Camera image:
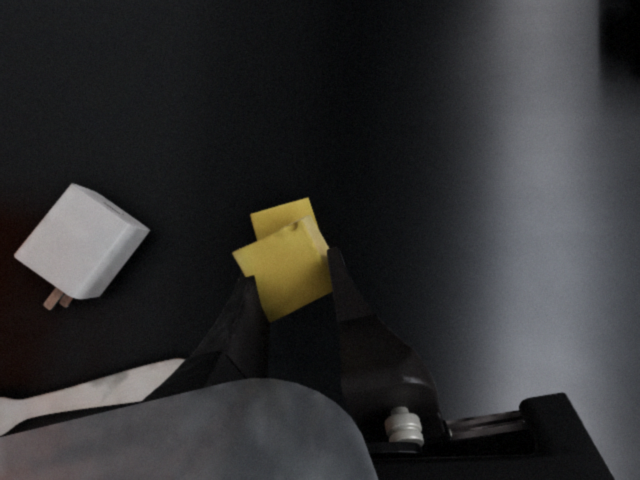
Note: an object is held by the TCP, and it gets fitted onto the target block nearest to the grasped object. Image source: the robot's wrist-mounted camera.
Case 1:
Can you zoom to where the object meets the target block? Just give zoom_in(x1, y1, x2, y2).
zoom_in(190, 150, 390, 350)
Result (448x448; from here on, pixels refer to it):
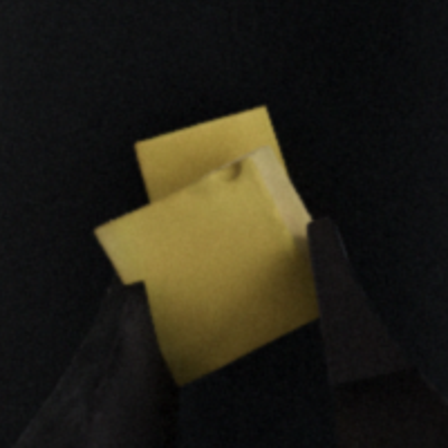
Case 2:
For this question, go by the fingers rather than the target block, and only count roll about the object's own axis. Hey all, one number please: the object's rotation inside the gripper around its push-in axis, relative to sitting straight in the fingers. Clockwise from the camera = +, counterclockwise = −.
-13.9°
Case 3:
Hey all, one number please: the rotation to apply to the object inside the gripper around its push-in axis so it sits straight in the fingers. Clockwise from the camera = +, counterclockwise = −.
13.9°
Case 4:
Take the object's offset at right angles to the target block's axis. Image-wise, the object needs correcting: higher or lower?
Higher
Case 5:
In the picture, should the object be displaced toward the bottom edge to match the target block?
No
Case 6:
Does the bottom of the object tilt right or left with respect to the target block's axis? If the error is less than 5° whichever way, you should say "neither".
right
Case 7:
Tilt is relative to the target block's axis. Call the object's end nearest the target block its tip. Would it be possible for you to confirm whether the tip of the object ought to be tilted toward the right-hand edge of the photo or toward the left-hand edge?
It ought to be tilted toward the left-hand edge.
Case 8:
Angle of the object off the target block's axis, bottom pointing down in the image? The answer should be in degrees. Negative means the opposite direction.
-12.2
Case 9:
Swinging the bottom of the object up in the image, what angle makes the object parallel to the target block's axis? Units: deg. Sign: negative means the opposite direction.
-12.2
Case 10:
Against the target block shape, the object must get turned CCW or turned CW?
CW
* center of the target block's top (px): x=219, y=189
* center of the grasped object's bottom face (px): x=242, y=242
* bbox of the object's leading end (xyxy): [145, 142, 341, 337]
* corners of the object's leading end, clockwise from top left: x=145, y=211, x=270, y=142, x=341, y=273, x=215, y=337
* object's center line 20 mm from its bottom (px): x=226, y=259
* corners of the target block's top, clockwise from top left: x=132, y=141, x=266, y=104, x=305, y=237, x=169, y=276
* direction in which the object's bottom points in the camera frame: [0.11, -0.12, 0.99]
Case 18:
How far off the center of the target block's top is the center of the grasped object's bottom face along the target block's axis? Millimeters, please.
Hard to tell when looking along the axis: about 0 to 20 mm. A look from the side would help.
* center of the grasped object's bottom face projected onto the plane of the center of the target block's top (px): x=243, y=243
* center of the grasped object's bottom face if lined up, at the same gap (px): x=217, y=185
